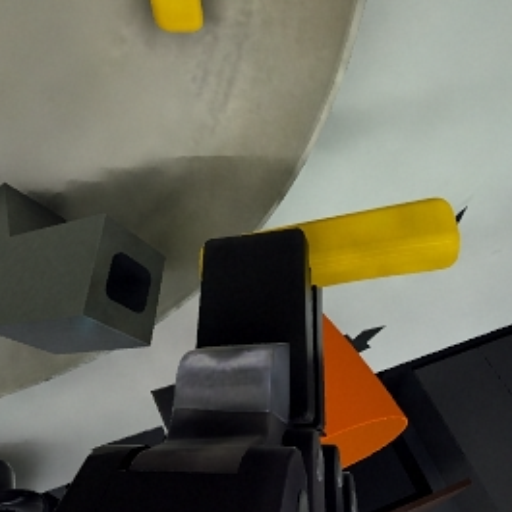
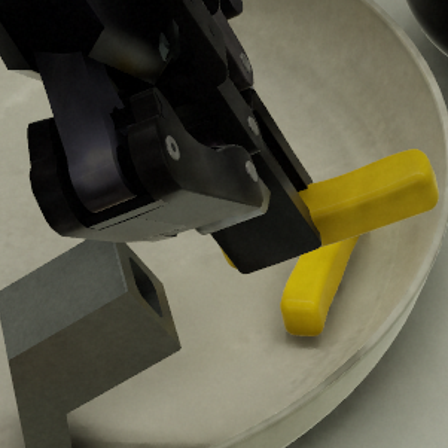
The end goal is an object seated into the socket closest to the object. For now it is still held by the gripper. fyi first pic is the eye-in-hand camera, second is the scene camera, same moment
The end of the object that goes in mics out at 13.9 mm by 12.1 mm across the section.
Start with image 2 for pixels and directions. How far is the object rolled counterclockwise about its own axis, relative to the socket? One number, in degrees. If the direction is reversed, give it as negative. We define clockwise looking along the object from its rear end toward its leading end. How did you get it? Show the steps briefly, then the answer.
Across its leading end, its midline runs from [219, 226] to [222, 261]
Matched to the socket, that would run from [219, 226] to [222, 261]
So it's rolled about 0°
Answer: 0
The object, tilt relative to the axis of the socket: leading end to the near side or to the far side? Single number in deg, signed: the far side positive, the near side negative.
3
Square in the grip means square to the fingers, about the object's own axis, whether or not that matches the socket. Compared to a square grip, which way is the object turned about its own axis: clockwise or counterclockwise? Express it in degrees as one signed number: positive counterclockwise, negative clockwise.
-1
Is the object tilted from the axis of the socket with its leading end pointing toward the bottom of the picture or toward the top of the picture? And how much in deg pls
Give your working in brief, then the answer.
Leading end at [221, 243]
50 mm back along its center line: [418, 180]
If it were straight, that would be at [401, 139]
The difference has a component of 43.9 px toward the bottom of the picture
At about 4.25 px/mm, that's 43.9 / 4.25 = 10.3 mm
Its rear end leans asin(10.3 / 50) = 12° that way, so its leading end points toward the top of the picture
Answer: Up, 12°
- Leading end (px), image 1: [205, 273]
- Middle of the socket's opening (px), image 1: [129, 283]
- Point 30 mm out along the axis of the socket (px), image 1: [235, 265]
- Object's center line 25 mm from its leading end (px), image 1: [313, 255]
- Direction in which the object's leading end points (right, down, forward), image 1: [-0.96, 0.15, 0.24]
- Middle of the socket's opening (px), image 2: [145, 287]
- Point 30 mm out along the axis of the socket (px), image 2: [250, 227]
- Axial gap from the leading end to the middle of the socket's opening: 21.9 mm
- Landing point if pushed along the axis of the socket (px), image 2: [145, 287]
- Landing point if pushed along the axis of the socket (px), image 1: [130, 285]
